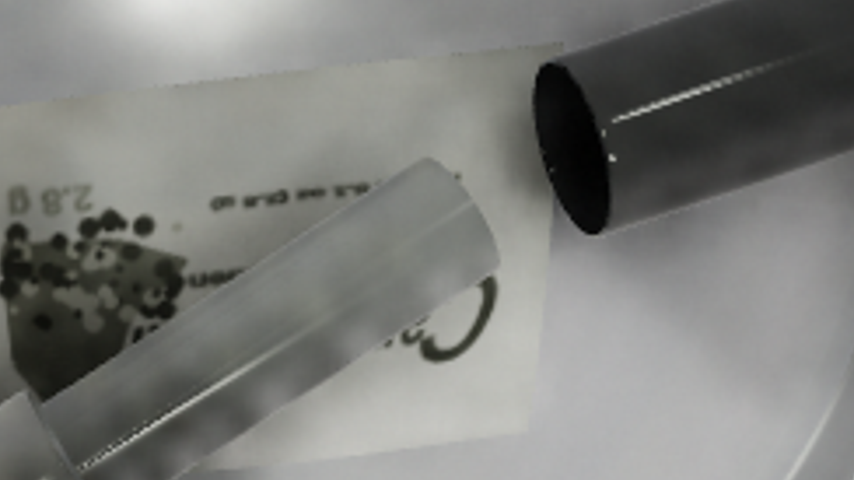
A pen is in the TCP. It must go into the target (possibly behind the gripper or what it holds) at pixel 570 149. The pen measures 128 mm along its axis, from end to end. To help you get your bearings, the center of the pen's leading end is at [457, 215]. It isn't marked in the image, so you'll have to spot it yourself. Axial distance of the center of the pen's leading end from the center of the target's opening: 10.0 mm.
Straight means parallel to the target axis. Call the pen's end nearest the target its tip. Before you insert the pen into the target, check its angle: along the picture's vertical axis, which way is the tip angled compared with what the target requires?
Up

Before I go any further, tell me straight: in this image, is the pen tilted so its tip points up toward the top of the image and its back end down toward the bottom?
Yes

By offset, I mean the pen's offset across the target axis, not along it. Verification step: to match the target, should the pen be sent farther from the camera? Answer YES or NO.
YES

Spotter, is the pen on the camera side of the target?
Yes

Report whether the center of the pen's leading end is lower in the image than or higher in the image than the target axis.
Lower

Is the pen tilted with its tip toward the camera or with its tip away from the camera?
It's tilted 4° with its tip away from the camera.
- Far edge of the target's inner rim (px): [543, 159]
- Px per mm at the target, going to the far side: 4.3
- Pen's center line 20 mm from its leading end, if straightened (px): [213, 296]
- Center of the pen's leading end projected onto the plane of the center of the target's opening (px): [583, 172]
